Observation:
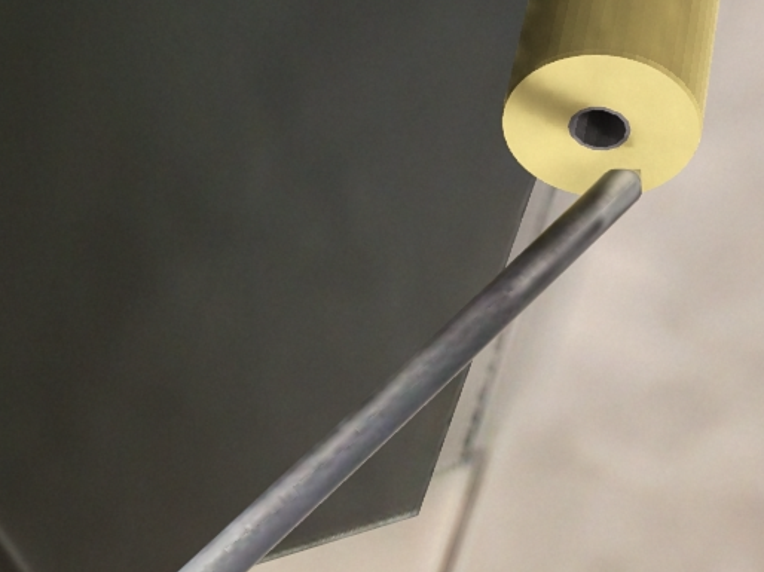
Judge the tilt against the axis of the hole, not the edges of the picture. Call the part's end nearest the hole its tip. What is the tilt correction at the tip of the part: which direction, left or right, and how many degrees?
Left, 25°
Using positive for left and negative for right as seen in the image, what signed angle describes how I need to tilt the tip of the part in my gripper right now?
25°
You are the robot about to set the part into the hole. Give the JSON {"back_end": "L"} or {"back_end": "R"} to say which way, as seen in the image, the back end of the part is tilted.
{"back_end": "L"}
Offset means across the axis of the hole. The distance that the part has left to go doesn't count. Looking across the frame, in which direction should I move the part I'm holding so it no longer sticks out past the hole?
To the left.
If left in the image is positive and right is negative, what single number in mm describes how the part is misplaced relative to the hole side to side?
-4.2 mm
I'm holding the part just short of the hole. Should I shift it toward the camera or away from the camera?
I should shift it toward the camera.
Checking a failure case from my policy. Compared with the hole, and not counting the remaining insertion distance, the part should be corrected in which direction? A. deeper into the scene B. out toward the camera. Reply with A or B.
B
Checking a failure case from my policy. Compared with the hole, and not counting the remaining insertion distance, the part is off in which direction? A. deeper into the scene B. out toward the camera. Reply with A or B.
A
